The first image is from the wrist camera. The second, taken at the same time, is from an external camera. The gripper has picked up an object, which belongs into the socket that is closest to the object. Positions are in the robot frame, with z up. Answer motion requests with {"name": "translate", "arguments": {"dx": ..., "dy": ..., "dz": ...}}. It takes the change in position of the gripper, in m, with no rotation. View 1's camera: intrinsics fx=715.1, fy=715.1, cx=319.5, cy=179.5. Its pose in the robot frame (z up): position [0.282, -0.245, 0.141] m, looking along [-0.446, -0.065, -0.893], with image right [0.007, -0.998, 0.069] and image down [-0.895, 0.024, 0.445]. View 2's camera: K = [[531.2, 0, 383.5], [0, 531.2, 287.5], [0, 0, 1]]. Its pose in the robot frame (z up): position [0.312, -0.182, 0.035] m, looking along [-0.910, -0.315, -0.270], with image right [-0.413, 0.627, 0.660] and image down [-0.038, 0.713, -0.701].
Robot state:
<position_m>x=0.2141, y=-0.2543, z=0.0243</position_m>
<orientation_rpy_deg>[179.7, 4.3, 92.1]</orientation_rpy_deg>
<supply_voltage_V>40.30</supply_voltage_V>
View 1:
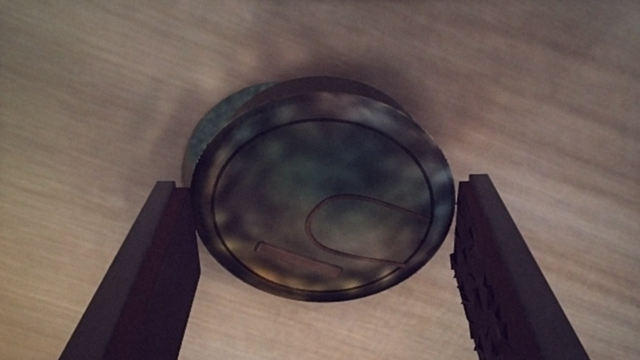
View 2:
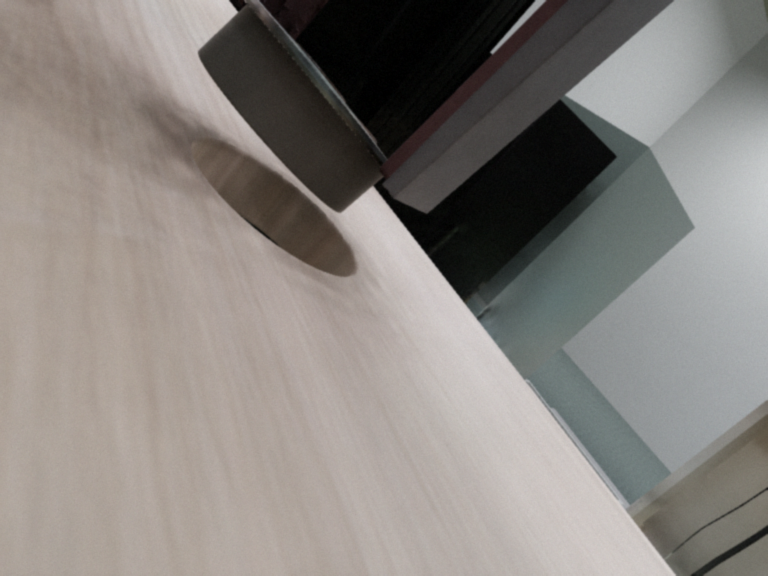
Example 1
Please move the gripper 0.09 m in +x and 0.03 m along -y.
{"name": "translate", "arguments": {"dx": 0.0900, "dy": -0.0300, "dz": 0.0000}}
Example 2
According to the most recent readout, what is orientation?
[179.7, 4.3, 92.1]
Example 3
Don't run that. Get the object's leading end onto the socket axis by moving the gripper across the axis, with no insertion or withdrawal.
{"name": "translate", "arguments": {"dx": -0.0077, "dy": 0.0071, "dz": 0.0000}}
